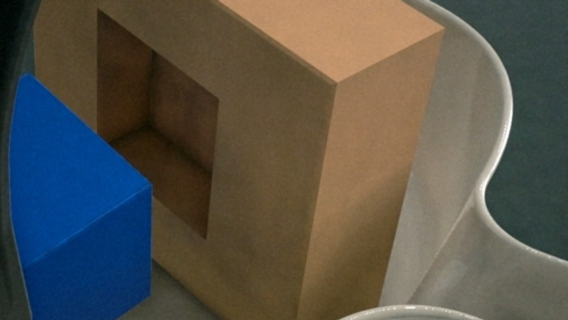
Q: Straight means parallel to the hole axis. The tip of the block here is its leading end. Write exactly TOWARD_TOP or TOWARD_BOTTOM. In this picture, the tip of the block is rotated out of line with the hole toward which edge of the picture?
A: TOWARD_TOP
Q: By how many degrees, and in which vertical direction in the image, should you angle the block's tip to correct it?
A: 5.9° down
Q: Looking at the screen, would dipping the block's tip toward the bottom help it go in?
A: Yes
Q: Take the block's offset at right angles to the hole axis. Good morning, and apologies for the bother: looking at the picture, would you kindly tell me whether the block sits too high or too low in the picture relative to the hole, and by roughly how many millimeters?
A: Too low, by 6.9 mm
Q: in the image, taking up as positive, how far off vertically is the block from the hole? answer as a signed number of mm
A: -6.9 mm
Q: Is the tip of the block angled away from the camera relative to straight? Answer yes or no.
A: no
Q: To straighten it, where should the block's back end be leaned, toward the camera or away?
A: It should be leaned toward the camera.
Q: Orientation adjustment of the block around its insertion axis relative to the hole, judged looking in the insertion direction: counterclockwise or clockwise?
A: counterclockwise
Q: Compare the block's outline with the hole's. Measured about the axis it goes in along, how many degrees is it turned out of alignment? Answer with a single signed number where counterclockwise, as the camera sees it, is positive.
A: -6.4 degrees
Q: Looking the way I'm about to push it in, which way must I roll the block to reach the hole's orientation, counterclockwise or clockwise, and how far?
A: Counterclockwise, 6.4°.
